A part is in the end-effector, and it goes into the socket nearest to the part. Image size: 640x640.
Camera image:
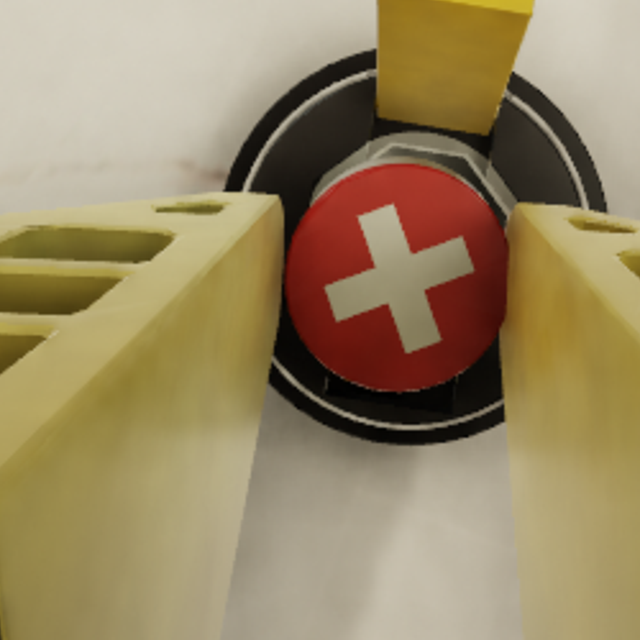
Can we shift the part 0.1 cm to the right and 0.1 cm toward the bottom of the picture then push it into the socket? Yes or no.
No. Tilt the part's tail end 8° toward the top of the picture, pivoting on its leading end. Then make that move, and push it straight in.
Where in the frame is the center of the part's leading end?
(399, 261)
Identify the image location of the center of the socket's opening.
(412, 259)
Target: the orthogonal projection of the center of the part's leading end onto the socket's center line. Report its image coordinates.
(411, 267)
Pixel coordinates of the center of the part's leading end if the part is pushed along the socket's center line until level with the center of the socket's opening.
(401, 254)
